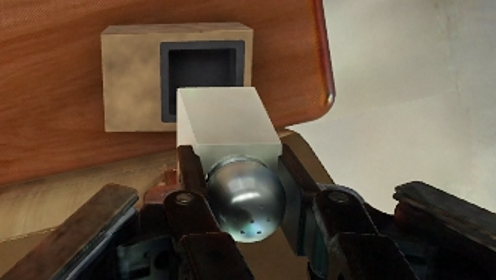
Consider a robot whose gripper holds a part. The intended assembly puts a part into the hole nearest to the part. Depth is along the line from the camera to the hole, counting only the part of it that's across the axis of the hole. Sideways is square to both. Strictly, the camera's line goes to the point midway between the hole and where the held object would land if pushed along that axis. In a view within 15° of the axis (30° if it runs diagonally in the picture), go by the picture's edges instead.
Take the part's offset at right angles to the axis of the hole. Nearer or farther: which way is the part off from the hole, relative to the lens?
Farther
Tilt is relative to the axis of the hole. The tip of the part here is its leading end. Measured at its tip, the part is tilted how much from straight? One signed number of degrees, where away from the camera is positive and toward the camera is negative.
-4°
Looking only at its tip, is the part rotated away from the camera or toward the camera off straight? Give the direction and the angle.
Toward the camera, 4°
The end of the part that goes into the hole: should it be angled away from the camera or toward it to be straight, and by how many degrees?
Away from the camera, 4°
